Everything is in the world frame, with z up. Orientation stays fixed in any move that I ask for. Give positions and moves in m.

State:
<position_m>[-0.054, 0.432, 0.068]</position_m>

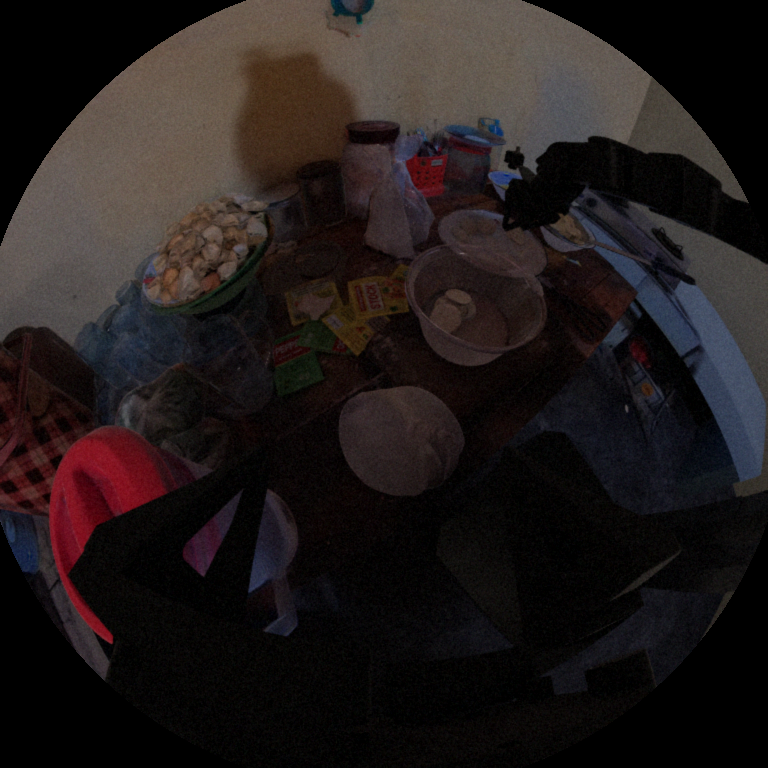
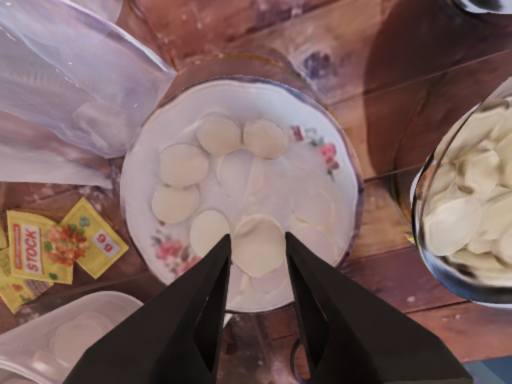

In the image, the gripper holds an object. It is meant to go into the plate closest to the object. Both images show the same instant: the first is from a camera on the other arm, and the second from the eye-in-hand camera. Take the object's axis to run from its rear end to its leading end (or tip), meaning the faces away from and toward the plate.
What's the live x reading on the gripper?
-0.054
